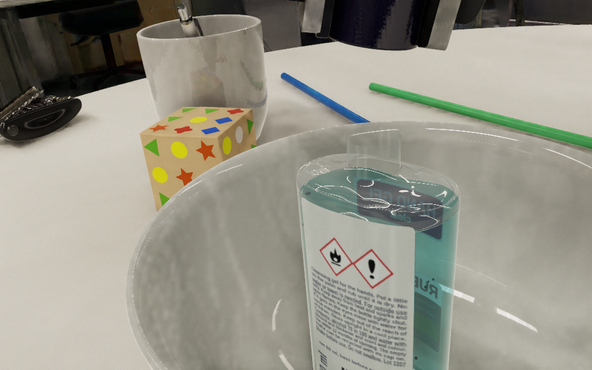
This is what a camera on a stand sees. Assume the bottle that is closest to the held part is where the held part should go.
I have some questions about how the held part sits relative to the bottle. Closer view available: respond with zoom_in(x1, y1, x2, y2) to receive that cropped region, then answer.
zoom_in(230, 0, 510, 280)
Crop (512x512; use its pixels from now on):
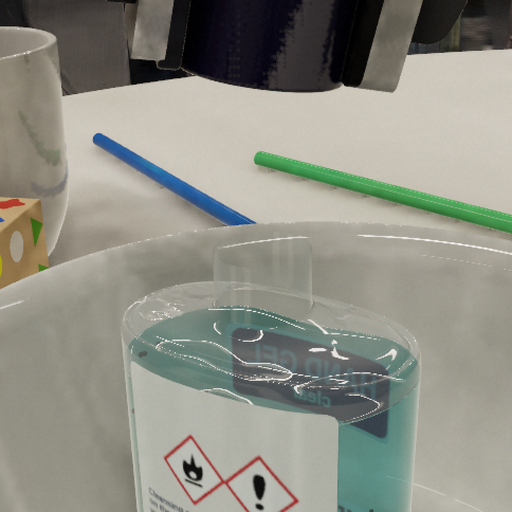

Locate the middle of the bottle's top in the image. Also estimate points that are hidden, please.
(261, 304)

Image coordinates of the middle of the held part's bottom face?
(257, 72)

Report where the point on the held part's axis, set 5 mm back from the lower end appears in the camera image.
(264, 35)

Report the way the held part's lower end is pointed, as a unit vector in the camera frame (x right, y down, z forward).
[-0.10, 0.88, 0.46]

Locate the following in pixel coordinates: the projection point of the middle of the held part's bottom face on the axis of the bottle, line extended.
(257, 72)

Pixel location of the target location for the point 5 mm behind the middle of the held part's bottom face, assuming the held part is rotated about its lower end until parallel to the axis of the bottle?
(257, 35)

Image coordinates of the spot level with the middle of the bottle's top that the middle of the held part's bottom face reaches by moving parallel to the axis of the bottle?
(262, 303)

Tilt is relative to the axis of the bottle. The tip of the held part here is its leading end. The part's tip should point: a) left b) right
b

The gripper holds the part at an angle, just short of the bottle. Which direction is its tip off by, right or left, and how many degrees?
Left, 11 degrees

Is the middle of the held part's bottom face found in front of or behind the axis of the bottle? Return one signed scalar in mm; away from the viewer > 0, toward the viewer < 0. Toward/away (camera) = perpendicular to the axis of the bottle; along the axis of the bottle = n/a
0.5
